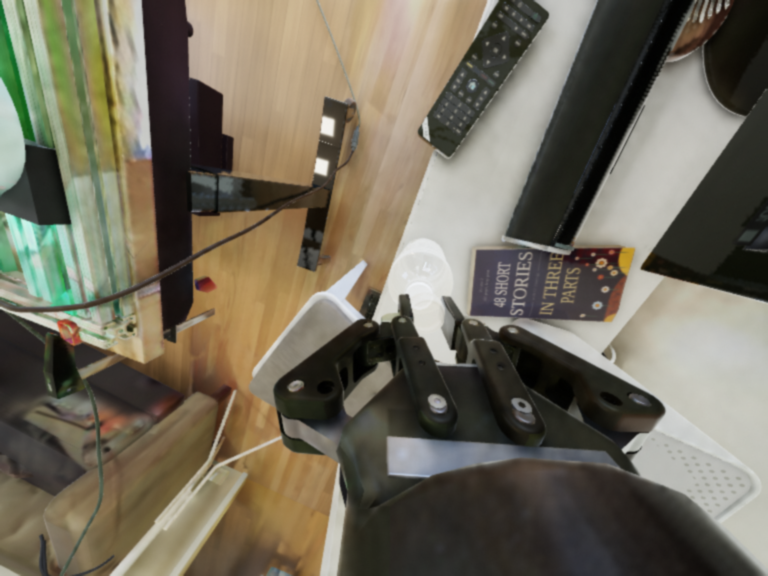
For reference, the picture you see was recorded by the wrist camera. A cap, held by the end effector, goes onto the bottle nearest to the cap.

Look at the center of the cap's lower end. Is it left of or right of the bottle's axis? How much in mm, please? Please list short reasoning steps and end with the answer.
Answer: Leading end at (423, 310), bottle at (418, 297)
Gap along the axis ≈ 17.1 mm
Pushed straight on, it lands at (424, 302)
Its miss has a component of 5.6 px right
Scale that way ≈ 1.27 px/mm
Offset = 5.6 / 1.27 = 4.4 mm
So: right, 4.4 mm

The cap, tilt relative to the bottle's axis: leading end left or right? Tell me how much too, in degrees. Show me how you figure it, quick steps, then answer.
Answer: Leading end at (423, 310)
10 mm back along its center line: (426, 316)
If it were straight, that would be at (423, 316)
The difference has a component of 2.5 px right
At about 1.48 px/mm, that's 2.5 / 1.48 = 1.7 mm
Its rear end leans asin(1.7 / 10) = 10° that way, so its leading end points left
So: left, 10°

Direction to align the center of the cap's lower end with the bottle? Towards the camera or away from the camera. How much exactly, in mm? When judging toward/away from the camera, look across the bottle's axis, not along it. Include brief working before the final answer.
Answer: Leading end at (423, 310), bottle at (418, 297)
Gap along the axis ≈ 17.1 mm
Pushed straight on, it lands at (424, 302)
Its miss has a component of 4.4 px away from the camera
Scale that way ≈ 1.17 px/mm
Offset = 4.4 / 1.17 = 3.8 mm
So: towards, 3.8 mm
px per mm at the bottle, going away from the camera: 1.2
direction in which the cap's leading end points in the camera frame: [0.01, -0.29, 0.96]
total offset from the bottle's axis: 5.8 mm
